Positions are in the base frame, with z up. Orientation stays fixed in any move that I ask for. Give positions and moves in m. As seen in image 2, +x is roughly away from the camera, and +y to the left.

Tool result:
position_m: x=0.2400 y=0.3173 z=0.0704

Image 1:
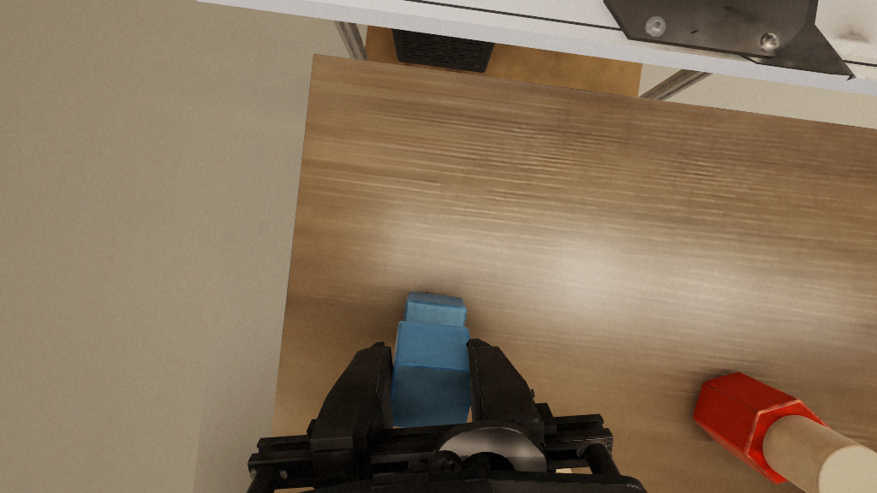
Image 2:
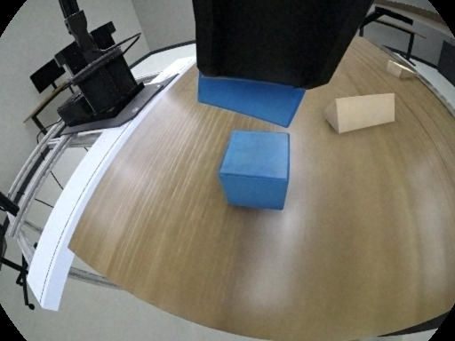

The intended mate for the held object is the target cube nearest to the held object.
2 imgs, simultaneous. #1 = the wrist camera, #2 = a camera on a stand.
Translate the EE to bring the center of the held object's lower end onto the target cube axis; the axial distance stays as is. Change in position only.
x=0.0015 y=-0.0005 z=0.0000
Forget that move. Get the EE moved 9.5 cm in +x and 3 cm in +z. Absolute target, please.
x=0.3350 y=0.3173 z=0.1004
